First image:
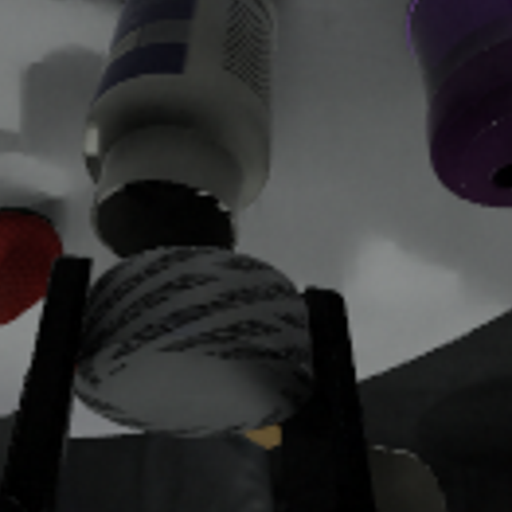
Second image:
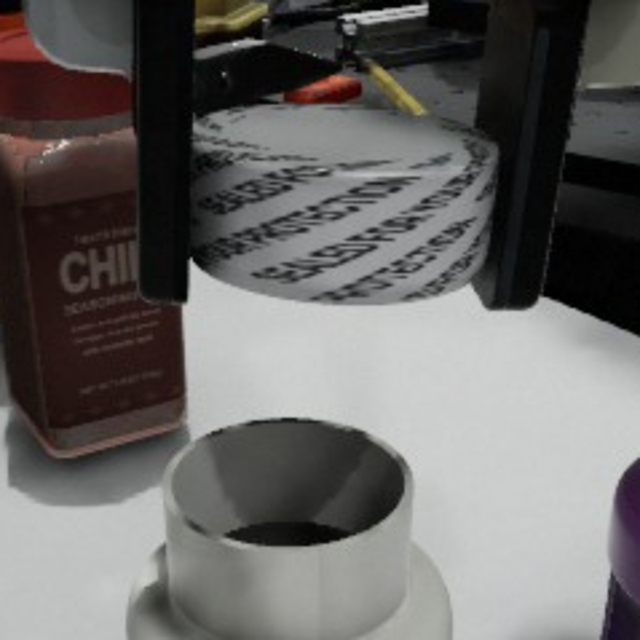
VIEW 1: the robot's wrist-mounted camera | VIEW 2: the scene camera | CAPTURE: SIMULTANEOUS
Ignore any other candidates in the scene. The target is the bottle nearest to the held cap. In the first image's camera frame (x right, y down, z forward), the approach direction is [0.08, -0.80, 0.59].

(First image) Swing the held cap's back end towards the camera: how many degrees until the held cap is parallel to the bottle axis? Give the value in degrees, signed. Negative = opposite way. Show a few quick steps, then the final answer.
If it were straight, the held cap would be seen about 61° from end-on
It's seen about 58° from end-on
Its back end leans 61 - 58 = 3° closer to the camera, so its leading end points farther from the camera
Answer: -3
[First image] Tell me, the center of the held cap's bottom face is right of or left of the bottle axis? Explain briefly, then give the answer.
Leading end at (195, 310), bottle at (164, 230)
Gap along the axis ≈ 26.1 mm
Pushed straight on, it lands at (208, 200)
Its miss has a component of 39.3 px right
Scale that way ≈ 4.64 px/mm
Offset = 39.3 / 4.64 = 8.5 mm
Answer: Right
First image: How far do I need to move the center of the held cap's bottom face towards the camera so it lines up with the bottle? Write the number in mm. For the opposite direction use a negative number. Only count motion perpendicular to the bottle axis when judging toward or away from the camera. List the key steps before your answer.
The first image: leading end at (195, 310), bottle at (164, 230)
The second image: leading end at (333, 256), bottle at (287, 479)
Let g be the gap along the axis, d the offset away from the first image's camera, and s the offset to the right in the first image
s ≈ 8.5 mm
In the first image it looks 13.3 mm out along the axis: 0.8 g + 0.59 d - 0.02 s = 13.3
In the second image it looks 29.5 mm out along the axis: 0.85 g - 0.53 d + 0.09 s = 29.5
Solving: g = 26.0 mm, d = -12.5 mm
Answer: -12.5
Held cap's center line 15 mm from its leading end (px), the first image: (193, 388)
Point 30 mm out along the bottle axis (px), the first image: (143, 353)
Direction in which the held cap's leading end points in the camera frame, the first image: [0.01, -0.78, 0.62]
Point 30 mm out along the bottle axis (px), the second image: (285, 268)
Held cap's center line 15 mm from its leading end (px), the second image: (341, 142)
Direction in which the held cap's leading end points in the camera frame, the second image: [-0.04, 0.89, 0.44]
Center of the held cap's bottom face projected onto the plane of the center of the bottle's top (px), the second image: (331, 427)
